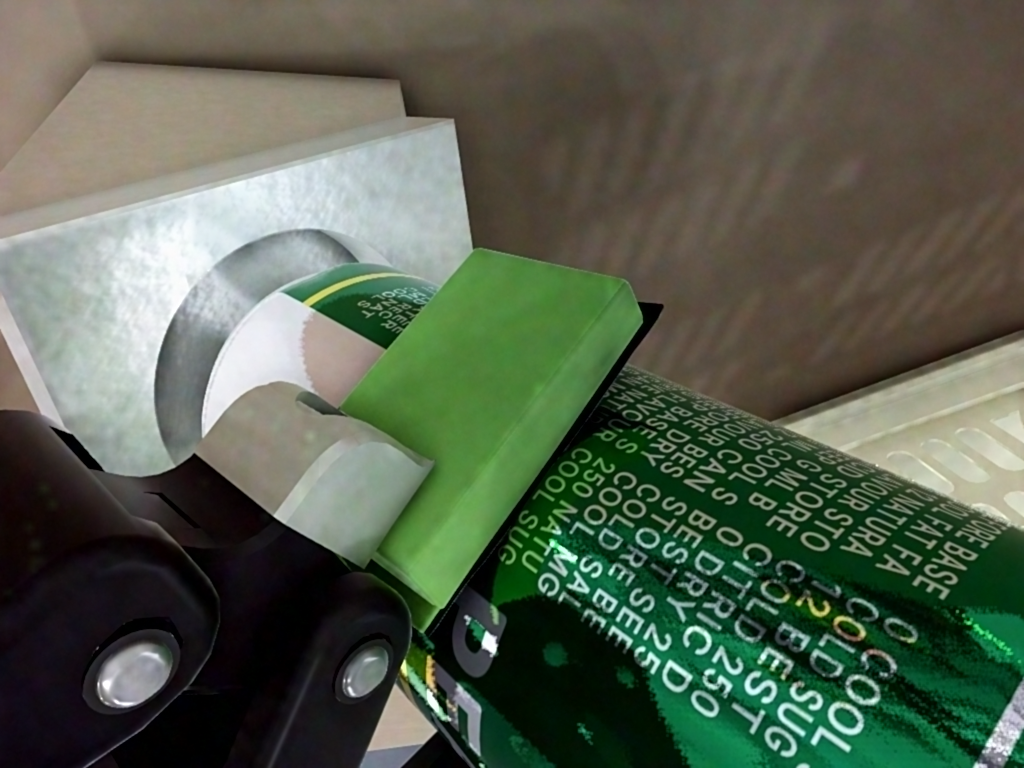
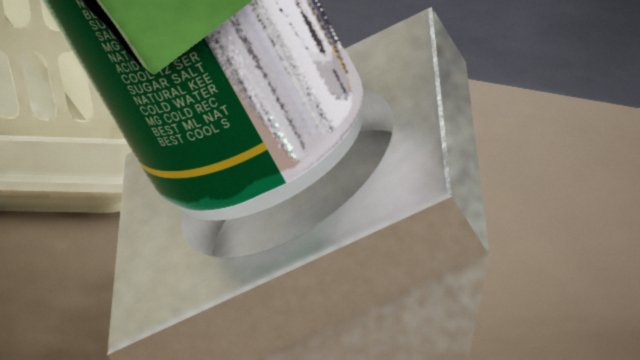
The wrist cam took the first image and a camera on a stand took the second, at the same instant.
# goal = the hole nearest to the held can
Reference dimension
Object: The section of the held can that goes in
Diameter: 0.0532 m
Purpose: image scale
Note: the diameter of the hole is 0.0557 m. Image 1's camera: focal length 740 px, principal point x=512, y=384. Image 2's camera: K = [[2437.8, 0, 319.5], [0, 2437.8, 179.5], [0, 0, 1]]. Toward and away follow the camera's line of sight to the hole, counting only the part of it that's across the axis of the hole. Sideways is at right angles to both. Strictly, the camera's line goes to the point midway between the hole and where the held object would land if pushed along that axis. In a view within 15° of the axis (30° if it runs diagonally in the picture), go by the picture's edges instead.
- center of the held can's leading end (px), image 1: x=329, y=392
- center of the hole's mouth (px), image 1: x=306, y=376
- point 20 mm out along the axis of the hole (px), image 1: x=367, y=406
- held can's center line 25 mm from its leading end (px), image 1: x=404, y=442
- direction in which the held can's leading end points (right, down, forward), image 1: [-0.66, -0.33, 0.67]
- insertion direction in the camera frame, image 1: [-0.70, -0.26, 0.66]
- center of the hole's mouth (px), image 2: x=285, y=170
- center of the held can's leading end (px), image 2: x=269, y=155
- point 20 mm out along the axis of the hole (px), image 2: x=241, y=106
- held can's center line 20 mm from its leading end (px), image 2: x=230, y=86
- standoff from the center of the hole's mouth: 3.7 mm
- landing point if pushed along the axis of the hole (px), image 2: x=277, y=166
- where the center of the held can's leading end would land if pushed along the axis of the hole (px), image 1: x=319, y=386
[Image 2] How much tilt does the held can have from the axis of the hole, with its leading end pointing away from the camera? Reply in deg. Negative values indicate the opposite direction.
-2
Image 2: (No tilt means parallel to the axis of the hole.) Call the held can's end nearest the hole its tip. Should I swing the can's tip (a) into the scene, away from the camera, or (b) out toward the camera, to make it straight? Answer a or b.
a
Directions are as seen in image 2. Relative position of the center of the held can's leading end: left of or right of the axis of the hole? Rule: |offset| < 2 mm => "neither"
neither
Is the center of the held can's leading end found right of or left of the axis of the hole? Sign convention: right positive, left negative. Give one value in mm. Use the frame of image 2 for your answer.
-1.0
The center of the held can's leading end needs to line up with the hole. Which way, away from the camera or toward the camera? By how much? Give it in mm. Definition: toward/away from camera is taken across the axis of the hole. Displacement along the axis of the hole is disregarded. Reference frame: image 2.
toward, 3.6 mm
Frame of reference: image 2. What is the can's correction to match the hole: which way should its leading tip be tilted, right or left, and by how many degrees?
Right, 4 degrees
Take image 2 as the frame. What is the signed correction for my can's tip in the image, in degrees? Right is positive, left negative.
4°
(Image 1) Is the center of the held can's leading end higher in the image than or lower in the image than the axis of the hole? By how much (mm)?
lower, 0.6 mm
